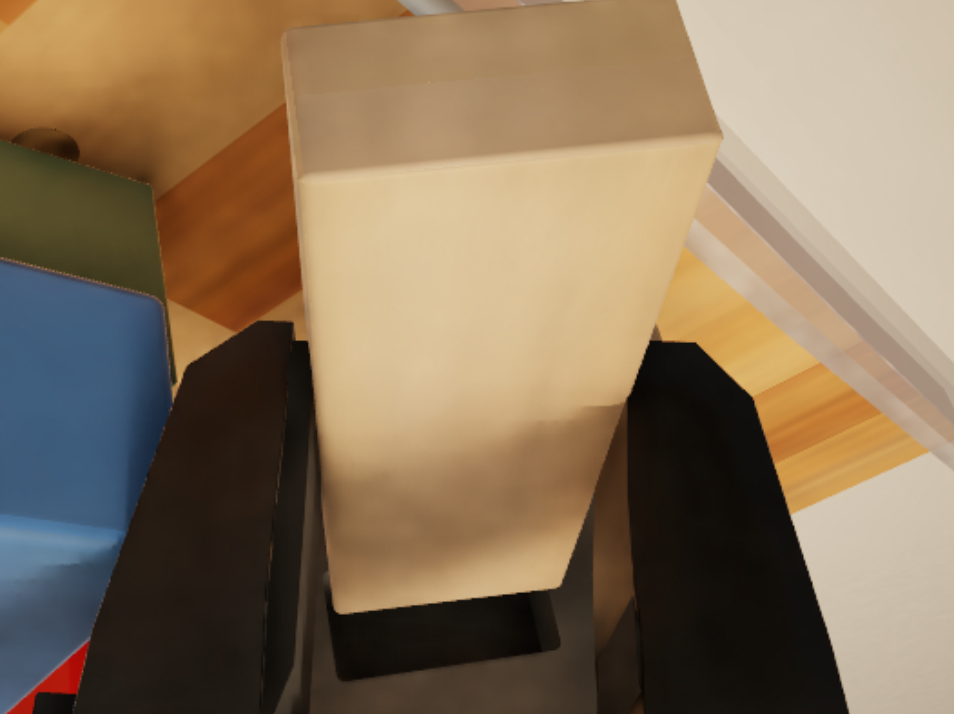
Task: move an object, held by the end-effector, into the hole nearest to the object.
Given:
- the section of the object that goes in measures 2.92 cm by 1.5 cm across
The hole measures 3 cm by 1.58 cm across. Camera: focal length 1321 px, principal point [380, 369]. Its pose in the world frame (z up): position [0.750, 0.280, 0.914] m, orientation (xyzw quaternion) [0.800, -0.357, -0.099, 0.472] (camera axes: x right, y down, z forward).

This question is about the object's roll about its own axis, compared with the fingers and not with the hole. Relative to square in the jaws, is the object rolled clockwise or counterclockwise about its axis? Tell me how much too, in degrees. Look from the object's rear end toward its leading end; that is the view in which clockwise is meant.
10° counterclockwise
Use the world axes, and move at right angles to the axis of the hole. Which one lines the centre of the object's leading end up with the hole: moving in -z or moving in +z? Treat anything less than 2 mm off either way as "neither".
+z
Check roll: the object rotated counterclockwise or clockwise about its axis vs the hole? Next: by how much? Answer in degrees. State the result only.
2° clockwise
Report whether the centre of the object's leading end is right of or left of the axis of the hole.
left
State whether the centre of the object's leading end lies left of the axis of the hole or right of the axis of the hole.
left
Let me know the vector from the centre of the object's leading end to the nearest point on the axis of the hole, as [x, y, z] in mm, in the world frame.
[-0.2, 0.2, 4.0]
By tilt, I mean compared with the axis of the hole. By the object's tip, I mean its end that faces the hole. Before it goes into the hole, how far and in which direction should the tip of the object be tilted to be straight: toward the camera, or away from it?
2° toward the camera
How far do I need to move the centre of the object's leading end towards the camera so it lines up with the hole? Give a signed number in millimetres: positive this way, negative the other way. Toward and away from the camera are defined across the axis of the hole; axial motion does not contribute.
3.9
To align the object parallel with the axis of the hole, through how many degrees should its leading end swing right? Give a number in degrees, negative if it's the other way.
-1
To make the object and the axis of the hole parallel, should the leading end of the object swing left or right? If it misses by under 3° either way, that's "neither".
neither
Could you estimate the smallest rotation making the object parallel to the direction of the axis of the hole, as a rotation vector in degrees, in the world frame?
[-1, 1, -1]
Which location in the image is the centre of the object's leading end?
[440, 550]
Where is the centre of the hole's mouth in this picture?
[440, 609]
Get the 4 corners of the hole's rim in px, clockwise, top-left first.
[321, 571], [536, 541], [562, 649], [337, 682]
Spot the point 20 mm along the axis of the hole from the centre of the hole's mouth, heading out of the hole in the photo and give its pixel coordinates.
[449, 545]
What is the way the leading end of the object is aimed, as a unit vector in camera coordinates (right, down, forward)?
[0.00, 0.52, 0.86]
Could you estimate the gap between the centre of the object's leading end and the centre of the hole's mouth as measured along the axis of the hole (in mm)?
10.1
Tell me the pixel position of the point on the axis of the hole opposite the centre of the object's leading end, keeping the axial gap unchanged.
[444, 578]
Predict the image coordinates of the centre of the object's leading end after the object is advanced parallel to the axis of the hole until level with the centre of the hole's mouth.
[436, 582]
